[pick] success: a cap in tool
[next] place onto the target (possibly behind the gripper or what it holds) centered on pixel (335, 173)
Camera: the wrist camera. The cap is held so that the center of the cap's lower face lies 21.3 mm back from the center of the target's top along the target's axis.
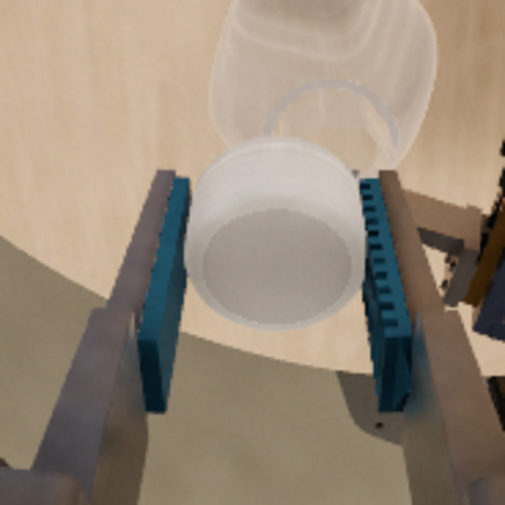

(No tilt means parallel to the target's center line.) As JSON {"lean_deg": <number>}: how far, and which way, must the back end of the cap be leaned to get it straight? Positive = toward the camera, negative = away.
{"lean_deg": 4}

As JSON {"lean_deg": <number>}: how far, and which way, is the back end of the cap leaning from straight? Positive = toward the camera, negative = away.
{"lean_deg": -4}

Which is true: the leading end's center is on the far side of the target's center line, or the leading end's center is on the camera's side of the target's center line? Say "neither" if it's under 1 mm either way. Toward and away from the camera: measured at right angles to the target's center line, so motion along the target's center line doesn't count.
camera's side

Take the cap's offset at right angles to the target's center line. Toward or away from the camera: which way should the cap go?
Away from the camera
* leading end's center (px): x=276, y=202
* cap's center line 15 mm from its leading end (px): x=276, y=247
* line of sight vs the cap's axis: 34 degrees
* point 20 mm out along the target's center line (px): x=341, y=218
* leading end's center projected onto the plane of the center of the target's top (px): x=277, y=155
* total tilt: 4 degrees
